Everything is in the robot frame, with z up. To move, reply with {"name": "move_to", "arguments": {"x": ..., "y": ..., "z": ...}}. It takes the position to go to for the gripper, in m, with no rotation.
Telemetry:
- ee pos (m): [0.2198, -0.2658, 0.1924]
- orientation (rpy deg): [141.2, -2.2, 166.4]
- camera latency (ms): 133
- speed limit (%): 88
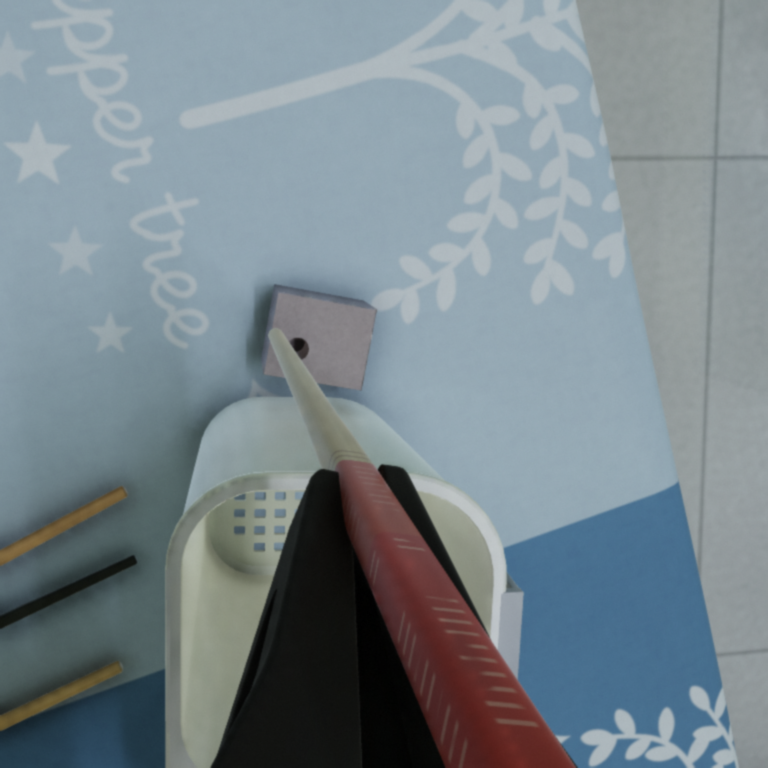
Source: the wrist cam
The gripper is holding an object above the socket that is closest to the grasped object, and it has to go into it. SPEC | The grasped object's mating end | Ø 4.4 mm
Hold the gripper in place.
{"name": "move_to", "arguments": {"x": 0.2198, "y": -0.2658, "z": 0.1924}}
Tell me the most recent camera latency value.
133 ms
